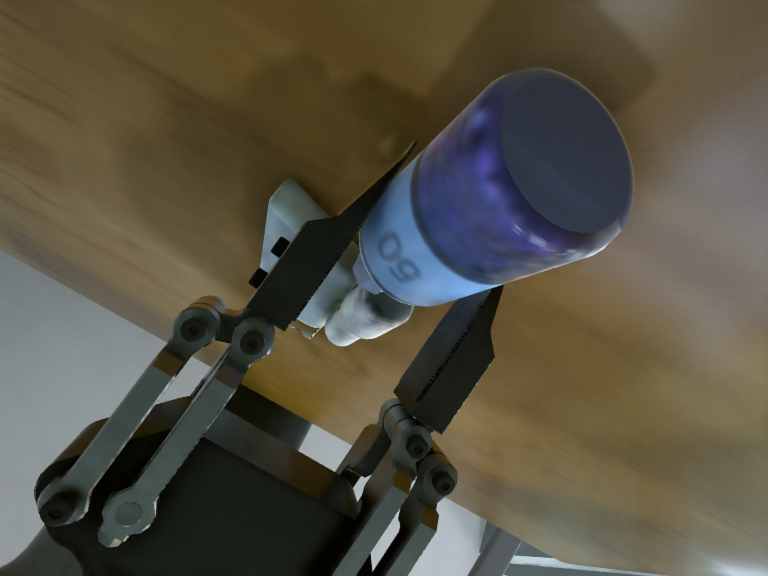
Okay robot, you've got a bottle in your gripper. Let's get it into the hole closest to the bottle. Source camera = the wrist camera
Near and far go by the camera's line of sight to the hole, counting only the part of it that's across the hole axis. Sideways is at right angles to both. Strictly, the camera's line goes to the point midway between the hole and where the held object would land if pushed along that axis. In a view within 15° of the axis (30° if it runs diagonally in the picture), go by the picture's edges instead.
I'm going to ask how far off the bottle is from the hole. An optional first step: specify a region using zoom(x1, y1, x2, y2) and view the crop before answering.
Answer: zoom(300, 170, 530, 400)
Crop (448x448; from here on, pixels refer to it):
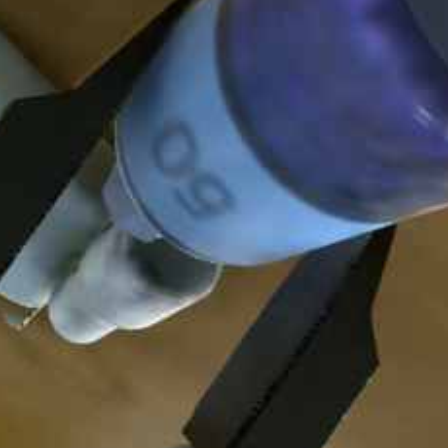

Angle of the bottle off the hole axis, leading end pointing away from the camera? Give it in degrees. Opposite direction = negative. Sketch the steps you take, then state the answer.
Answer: If it were straight, the bottle would be seen about 36° from end-on
It's seen about 26° from end-on
Its tail end leans 36 - 26 = 10° nearer to the camera, so its leading end points further from the camera
Answer: 10

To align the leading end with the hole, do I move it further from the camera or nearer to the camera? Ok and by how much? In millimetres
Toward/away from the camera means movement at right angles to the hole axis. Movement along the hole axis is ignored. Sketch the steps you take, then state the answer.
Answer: Leading end at (145, 197), hole at (177, 246)
Gap along the axis ≈ 4.9 mm
Pushed straight in, it lands at (134, 206)
Its miss has a component of 12.0 px nearer to the camera
Scale that way ≈ 4.15 px/mm
Offset = 12.0 / 4.15 = 2.9 mm
Answer: 2.9 mm further

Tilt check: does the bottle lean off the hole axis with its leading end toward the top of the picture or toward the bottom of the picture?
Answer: Up

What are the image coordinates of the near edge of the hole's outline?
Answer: (145, 271)

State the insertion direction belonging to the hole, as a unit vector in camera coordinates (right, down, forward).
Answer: [-0.48, 0.33, 0.81]

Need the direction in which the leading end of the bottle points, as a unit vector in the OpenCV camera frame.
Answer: [-0.39, 0.19, 0.90]

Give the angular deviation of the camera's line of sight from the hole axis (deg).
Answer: 36

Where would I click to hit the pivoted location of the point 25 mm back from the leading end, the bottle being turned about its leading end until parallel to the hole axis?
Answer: (214, 143)

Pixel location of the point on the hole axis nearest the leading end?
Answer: (190, 238)
